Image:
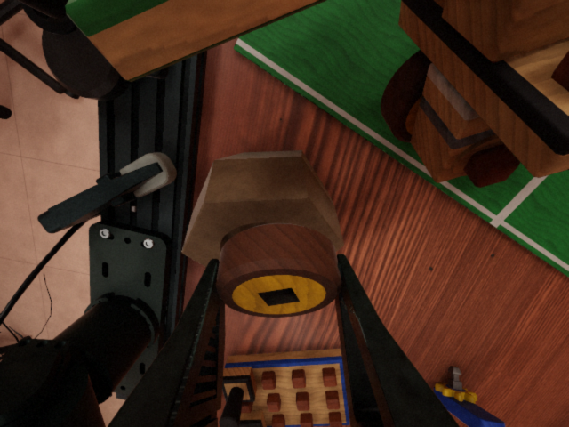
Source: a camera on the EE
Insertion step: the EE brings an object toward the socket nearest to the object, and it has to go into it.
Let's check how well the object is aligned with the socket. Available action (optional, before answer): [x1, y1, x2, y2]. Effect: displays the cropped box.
[110, 20, 380, 290]
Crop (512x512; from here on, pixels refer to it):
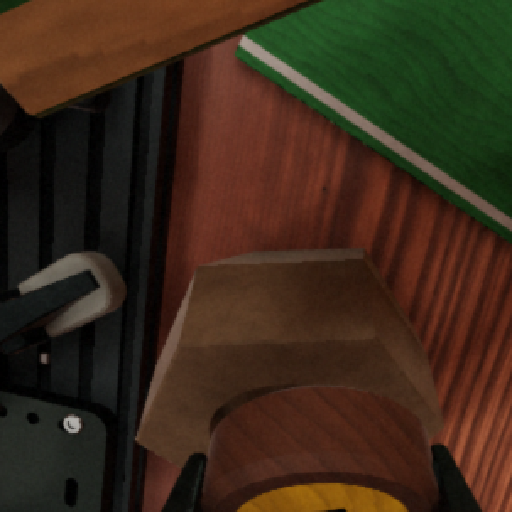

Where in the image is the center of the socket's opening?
(290, 435)

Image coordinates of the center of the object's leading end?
(319, 445)

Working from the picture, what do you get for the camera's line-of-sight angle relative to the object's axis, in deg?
57.8

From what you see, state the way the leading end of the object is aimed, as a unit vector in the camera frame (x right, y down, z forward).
[-0.03, -0.75, 0.66]

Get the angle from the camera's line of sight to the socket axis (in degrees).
56.3

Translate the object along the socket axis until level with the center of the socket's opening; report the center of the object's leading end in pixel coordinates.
(317, 371)

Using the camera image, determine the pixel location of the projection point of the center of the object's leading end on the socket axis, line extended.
(289, 505)

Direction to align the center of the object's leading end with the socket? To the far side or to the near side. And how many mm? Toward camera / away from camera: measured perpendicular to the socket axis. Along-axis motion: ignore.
32.0 mm to the far side

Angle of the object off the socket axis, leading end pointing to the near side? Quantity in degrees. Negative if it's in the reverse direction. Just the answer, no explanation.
+0.3
